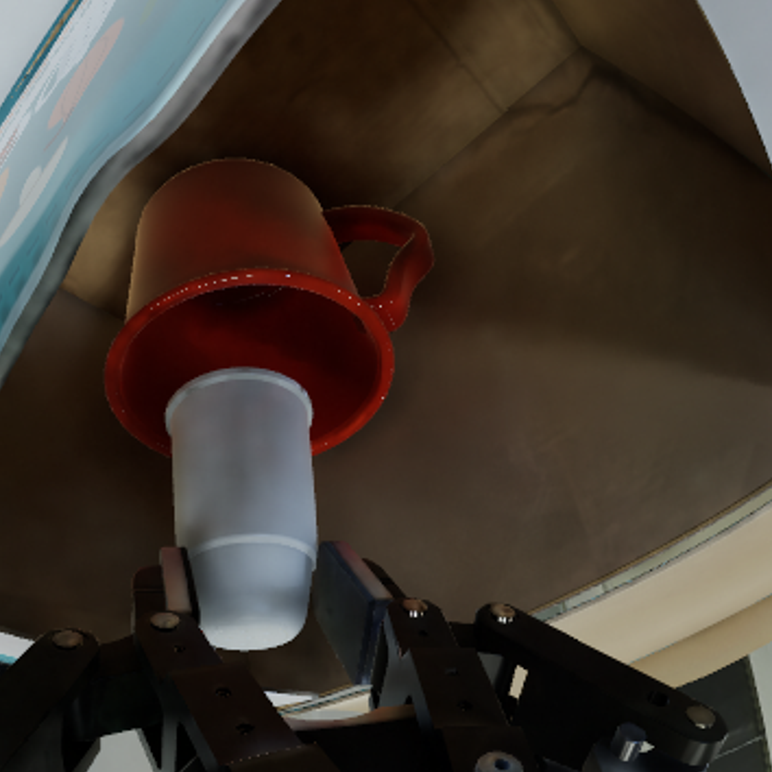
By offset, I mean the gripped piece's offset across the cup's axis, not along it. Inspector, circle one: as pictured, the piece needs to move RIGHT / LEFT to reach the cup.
Right
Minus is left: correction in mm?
4.6 mm
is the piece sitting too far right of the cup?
no
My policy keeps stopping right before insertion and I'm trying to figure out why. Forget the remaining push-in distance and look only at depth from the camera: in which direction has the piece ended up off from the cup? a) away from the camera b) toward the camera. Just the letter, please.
a
